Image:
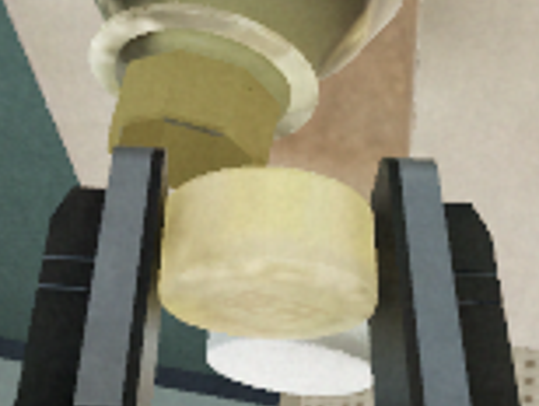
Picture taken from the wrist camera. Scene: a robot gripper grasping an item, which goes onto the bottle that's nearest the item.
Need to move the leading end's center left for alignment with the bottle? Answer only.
Yes
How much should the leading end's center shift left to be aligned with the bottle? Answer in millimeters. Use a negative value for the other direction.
13.4
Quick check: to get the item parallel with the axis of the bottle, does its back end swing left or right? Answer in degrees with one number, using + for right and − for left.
-9
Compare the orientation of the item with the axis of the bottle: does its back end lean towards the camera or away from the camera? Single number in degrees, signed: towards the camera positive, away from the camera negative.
2
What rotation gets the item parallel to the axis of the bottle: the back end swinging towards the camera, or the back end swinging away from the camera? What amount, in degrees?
2° away
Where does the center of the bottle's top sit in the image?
x=185, y=157
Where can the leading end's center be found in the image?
x=267, y=213
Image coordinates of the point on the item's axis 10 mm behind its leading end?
x=264, y=278
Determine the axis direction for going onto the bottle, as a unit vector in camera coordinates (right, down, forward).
[0.19, -0.86, 0.47]
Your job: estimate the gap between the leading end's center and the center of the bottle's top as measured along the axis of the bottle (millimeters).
6.8
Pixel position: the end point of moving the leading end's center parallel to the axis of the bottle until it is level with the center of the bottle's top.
x=276, y=171
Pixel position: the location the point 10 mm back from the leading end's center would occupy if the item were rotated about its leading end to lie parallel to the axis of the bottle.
x=253, y=277
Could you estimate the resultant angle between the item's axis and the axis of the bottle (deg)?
9
